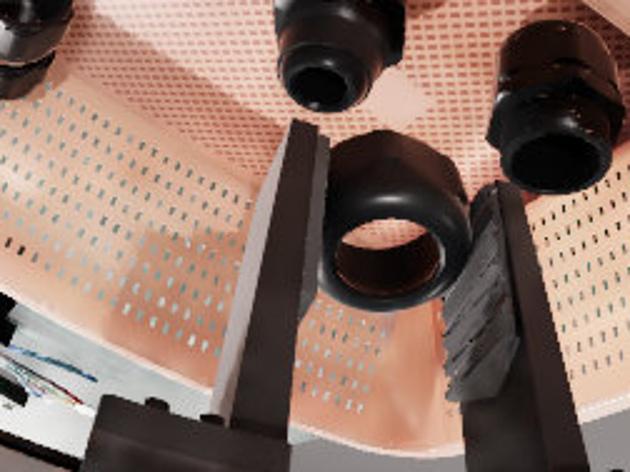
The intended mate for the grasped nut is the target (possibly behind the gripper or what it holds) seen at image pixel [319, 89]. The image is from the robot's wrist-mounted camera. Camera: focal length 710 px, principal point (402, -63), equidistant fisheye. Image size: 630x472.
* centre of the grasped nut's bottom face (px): (379, 196)
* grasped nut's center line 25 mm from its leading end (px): (387, 258)
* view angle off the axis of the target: 48.0 degrees
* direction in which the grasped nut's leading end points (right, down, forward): [-0.10, -0.23, 0.97]
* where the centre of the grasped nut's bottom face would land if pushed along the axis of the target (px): (394, 114)
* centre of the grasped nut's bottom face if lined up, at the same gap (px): (296, 169)
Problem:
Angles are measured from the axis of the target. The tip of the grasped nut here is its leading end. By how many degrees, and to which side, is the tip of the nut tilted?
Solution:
8.3° to the left
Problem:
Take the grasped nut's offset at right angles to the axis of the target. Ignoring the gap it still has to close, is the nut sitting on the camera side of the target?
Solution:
No
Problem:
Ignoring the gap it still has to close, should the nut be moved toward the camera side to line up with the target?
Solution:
Yes
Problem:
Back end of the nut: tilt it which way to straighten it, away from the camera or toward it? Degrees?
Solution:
Away from the camera, 22.8°
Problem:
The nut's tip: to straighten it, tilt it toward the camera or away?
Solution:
Toward, by 22.8°.
